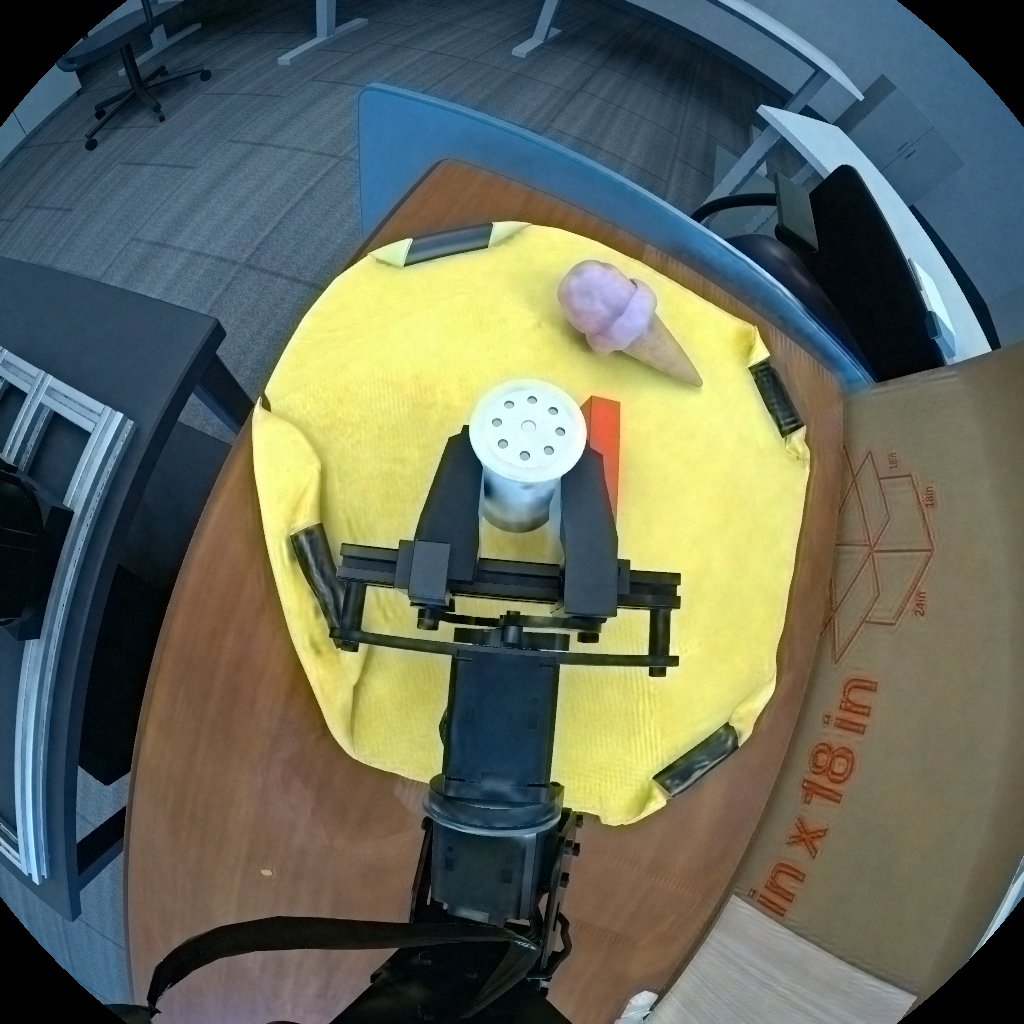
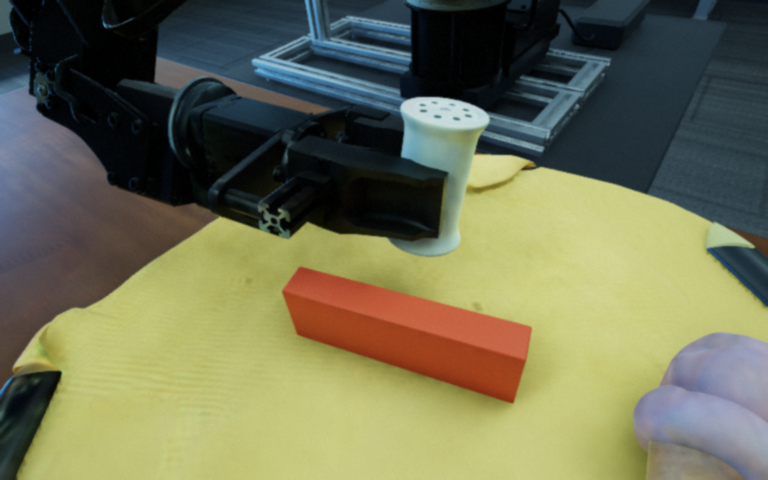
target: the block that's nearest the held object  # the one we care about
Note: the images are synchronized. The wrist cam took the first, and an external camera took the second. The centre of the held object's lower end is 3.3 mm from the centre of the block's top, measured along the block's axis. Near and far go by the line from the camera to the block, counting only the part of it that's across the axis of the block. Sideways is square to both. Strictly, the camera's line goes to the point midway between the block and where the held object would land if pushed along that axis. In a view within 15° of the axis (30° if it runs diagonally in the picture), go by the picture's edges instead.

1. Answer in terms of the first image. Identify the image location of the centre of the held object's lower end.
(517, 492)
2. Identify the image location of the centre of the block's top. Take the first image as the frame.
(602, 501)
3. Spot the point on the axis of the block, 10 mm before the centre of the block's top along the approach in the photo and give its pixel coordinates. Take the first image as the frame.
(613, 496)
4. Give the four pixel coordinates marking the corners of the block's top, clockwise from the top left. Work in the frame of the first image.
(591, 394), (621, 401), (610, 617), (576, 615)
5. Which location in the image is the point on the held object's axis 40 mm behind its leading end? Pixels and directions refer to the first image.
(525, 443)
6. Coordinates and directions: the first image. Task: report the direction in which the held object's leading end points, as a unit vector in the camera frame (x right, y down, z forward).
[-0.05, 0.29, 0.96]
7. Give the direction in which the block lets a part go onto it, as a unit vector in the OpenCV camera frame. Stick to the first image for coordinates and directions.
[-0.22, 0.16, 0.96]
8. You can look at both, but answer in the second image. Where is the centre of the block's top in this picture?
(398, 307)
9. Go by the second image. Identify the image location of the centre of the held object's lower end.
(422, 235)
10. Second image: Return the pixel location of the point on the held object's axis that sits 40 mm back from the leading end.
(440, 138)
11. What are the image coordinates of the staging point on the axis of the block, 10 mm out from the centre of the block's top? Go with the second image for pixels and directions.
(397, 288)
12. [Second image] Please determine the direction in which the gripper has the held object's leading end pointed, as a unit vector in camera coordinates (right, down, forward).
[-0.10, 0.82, 0.57]
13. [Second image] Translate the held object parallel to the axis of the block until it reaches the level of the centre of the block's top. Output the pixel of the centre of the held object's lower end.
(422, 241)
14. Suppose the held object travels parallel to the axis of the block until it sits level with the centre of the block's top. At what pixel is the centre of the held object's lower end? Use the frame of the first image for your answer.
(515, 494)
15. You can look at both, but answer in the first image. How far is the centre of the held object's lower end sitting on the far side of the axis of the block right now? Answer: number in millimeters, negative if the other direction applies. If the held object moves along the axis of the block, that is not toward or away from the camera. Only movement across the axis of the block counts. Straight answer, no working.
-28.8
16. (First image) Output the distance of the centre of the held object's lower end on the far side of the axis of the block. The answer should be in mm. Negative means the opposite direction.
-28.8
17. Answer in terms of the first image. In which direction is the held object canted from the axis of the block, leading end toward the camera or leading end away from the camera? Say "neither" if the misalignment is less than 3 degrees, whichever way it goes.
Away
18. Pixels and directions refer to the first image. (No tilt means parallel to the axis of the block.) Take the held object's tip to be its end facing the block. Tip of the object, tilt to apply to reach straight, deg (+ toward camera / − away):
5°
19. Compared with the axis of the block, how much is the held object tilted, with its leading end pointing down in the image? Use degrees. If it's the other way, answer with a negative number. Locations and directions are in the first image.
11
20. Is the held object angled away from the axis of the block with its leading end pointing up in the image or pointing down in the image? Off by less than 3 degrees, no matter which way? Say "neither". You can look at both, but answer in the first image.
Down
